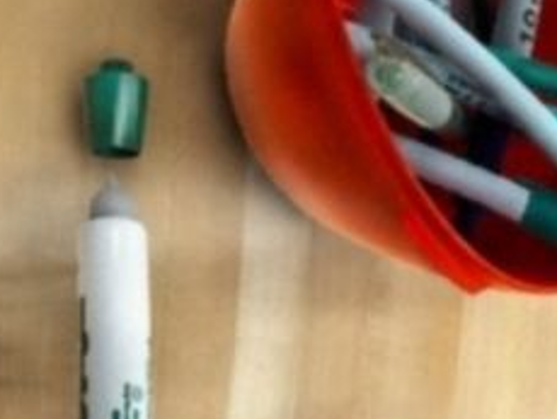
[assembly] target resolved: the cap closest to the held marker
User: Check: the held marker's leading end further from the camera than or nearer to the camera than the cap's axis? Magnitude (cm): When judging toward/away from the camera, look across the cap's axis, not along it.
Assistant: Hard to tell from this view: somewhere between 1.8 cm nearer and 0.5 cm nearer. I'd look again from closer, or from another side.
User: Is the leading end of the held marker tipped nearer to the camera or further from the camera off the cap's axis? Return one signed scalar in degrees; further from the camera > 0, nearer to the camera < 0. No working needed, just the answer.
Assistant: +14
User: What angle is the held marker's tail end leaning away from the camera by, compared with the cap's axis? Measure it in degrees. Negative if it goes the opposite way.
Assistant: -14
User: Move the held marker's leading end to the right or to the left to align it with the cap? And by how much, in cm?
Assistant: Right, 0.1 cm
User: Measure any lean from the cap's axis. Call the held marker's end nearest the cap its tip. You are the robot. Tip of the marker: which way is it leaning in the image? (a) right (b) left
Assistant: b
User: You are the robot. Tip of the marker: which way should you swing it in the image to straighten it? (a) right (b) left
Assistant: a
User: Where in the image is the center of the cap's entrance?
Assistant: (115, 153)
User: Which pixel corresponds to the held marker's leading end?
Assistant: (111, 175)
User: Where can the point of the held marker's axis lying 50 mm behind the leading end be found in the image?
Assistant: (114, 361)
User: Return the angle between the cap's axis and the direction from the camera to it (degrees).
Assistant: 77°
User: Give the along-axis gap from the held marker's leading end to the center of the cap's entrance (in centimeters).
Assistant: 1.0 cm
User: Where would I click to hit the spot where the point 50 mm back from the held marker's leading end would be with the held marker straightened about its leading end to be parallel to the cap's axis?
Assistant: (104, 363)
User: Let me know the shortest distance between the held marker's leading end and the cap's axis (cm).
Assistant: 1.4 cm
